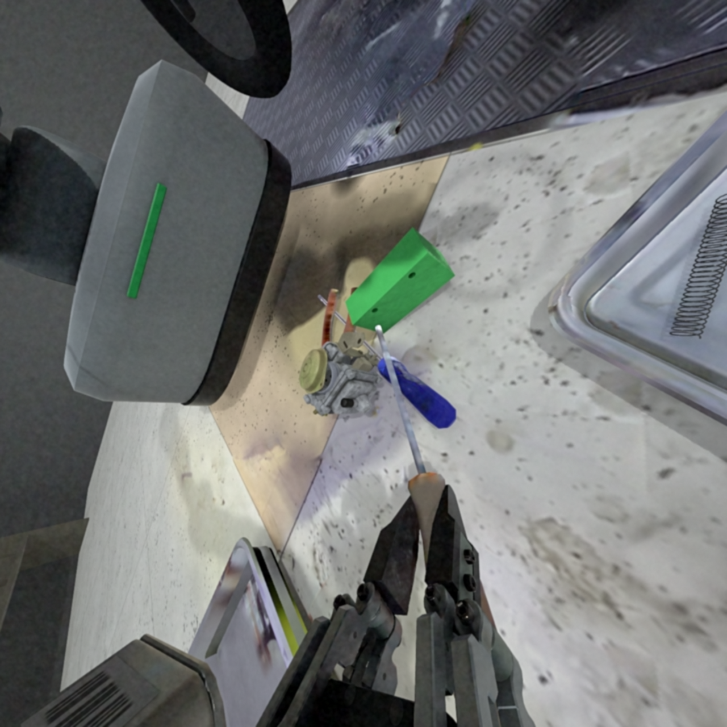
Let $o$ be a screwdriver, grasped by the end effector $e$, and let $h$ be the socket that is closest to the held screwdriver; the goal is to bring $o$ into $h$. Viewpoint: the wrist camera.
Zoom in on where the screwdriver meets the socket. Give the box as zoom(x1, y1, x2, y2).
zoom(330, 270, 430, 370)
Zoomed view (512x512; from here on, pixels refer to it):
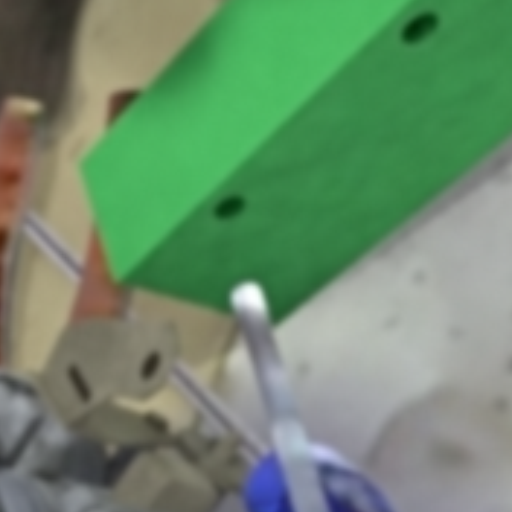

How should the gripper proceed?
Tilt the screwdriver's back end 4° right and 9° away from the camera, pivoting on its leading end. Move the screwdriver 3.0 mm right and 8.5 mm away from the camera. Then guide it straight in.
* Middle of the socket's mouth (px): (229, 207)
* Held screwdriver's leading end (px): (245, 291)
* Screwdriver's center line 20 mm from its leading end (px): (267, 371)
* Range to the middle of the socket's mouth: 24.8 cm
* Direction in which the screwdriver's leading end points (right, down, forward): [-0.17, -0.83, 0.53]
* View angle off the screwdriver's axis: 50°
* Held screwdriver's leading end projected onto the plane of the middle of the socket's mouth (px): (207, 189)
